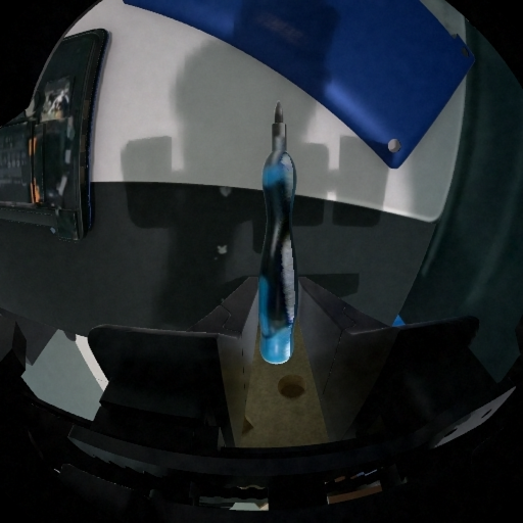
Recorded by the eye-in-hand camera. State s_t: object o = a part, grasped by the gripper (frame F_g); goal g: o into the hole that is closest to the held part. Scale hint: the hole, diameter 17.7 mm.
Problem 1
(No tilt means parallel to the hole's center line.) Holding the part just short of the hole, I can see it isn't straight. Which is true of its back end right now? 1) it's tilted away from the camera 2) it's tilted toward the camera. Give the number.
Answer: 1
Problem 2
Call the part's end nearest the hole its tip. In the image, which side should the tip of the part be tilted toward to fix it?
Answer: Right
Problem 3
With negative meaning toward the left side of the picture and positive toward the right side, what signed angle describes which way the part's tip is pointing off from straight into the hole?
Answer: -8°
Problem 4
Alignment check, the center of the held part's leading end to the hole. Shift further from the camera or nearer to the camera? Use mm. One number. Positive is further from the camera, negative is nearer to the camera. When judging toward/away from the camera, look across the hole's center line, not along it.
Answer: 0
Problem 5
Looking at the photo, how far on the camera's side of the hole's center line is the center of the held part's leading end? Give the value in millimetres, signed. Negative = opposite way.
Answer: 0
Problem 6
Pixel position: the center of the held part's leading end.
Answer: (276, 357)
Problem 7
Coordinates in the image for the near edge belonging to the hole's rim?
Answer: (293, 398)
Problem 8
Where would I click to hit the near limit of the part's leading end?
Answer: (277, 365)
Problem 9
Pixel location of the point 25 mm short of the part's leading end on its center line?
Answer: (277, 315)
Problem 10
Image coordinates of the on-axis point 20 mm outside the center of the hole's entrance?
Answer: (290, 367)
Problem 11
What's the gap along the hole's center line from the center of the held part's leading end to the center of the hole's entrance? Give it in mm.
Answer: 31 mm
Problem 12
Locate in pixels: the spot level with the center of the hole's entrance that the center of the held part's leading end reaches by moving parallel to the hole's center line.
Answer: (280, 386)
